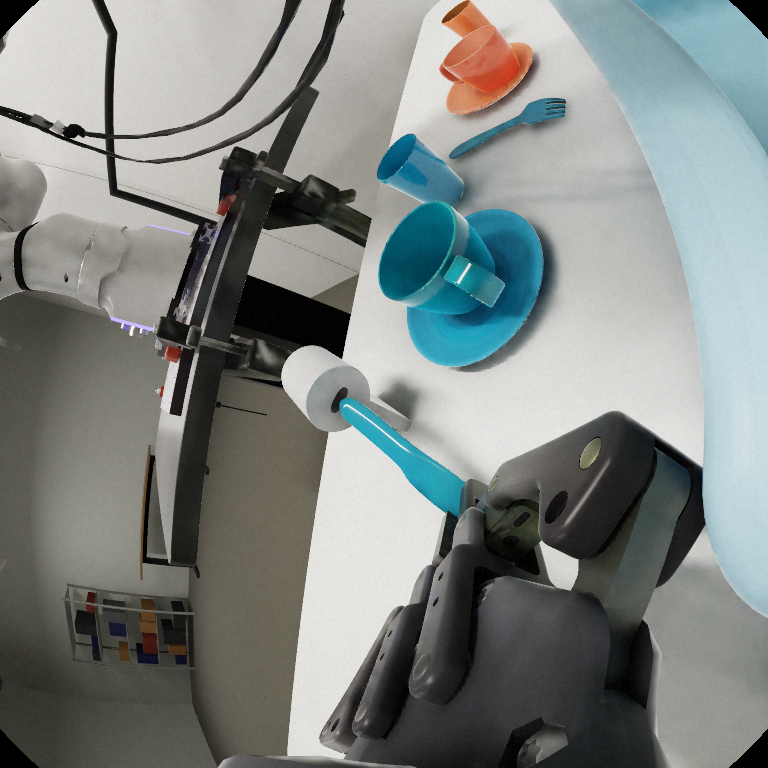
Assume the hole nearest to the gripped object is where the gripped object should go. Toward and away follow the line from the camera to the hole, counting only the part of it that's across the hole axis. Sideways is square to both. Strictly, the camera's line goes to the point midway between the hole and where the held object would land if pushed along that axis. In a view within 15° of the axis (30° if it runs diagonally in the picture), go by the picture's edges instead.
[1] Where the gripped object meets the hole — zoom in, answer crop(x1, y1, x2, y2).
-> crop(300, 360, 410, 470)
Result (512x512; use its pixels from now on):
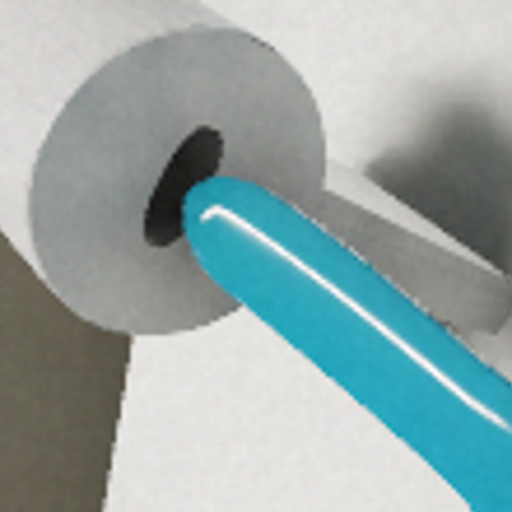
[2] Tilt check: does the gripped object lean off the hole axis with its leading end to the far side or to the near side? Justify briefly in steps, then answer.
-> Leading end at [193, 194]
30 mm back along its center line: [387, 357]
If it were straight, that would be at [324, 307]
The difference has a component of 100.4 px to the far side
At about 7.73 px/mm, that's 100.4 / 7.73 = 13.0 mm
Its rear end leans asin(13.0 / 30) = 26° that way, so its leading end points to the near side
Final answer: near side
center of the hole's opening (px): [183, 187]
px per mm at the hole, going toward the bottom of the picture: 9.0
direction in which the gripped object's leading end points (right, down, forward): [-0.71, -0.53, 0.46]
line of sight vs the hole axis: 33 degrees
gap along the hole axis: 3.0 mm
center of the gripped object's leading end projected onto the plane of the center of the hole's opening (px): [181, 184]
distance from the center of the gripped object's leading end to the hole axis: 0.4 mm
